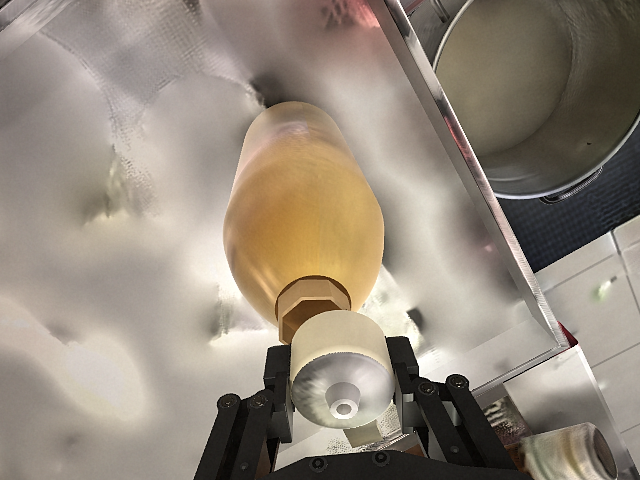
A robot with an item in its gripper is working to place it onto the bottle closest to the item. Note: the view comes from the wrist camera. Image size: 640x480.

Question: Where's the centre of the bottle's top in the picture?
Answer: (315, 327)
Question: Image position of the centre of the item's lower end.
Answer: (338, 348)
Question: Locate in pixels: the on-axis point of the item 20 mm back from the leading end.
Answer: (341, 385)
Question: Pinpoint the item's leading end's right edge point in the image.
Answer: (386, 341)
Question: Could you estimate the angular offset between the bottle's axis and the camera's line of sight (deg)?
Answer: 37
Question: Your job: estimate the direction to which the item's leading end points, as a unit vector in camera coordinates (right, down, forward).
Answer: [-0.01, -0.43, 0.90]
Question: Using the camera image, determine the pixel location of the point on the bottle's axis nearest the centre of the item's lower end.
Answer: (317, 344)
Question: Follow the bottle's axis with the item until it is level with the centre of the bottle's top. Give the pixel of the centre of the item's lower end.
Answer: (335, 331)
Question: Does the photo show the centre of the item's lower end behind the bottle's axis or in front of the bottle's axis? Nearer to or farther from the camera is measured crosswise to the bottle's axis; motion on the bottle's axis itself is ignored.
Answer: behind
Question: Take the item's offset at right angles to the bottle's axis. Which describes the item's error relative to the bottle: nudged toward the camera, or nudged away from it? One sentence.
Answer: It's nudged away from the camera.
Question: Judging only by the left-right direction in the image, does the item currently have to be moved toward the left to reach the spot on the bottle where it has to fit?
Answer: Yes
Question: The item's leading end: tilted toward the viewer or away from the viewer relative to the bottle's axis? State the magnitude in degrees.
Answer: 1° away
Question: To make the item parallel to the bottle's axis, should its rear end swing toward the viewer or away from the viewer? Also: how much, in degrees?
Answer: 1° away
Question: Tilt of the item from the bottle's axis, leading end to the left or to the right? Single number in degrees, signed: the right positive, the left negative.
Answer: 5
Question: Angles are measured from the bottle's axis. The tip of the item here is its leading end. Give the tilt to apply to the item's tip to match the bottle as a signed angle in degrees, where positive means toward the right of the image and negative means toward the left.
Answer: -5°
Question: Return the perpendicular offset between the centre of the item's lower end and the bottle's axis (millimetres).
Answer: 8.5
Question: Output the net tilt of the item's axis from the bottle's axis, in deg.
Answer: 5
